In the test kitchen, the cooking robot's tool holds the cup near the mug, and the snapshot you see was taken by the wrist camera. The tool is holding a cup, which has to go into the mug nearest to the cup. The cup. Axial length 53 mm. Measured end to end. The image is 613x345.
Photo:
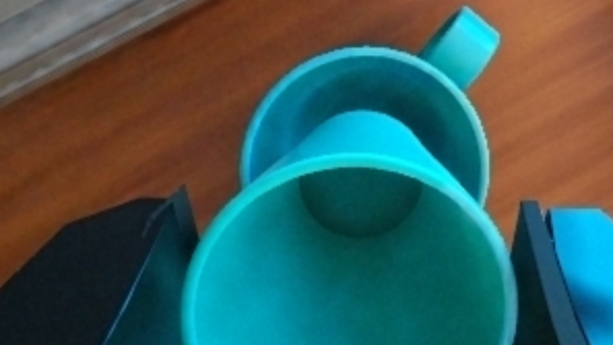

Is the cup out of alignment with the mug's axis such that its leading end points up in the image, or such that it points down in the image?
Up

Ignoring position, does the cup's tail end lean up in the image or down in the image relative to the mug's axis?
Down
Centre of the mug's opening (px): [366, 172]
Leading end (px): [361, 175]

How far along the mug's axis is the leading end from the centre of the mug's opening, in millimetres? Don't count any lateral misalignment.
Hard to tell from nearly end-on: probably 0 to 9 mm. A side view would settle it.
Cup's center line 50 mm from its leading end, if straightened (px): [350, 275]
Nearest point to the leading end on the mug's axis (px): [366, 177]
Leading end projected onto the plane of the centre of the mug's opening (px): [362, 170]
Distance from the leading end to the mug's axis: 1 mm
